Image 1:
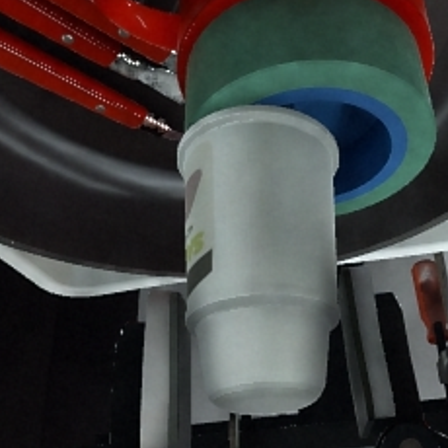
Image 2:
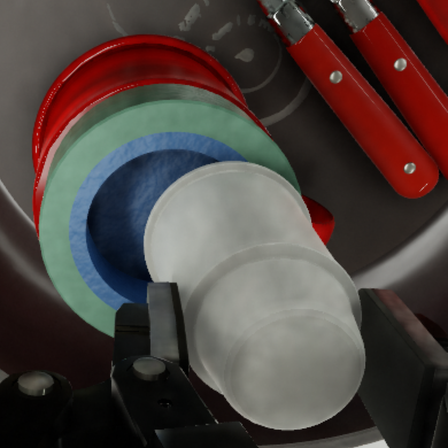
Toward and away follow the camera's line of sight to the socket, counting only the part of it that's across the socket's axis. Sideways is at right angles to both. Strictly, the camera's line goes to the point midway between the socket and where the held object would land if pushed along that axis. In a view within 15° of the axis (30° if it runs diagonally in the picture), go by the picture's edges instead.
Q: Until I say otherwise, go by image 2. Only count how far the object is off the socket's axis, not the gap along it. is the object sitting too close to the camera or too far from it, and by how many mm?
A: too far from the camera, 7.9 mm
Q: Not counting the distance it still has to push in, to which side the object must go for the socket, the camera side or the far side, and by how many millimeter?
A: To the camera side, 7.9 mm.
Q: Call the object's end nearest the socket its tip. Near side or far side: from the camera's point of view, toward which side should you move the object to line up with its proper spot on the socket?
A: Near side
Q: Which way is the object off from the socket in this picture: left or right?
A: right
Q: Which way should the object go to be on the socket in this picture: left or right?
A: left
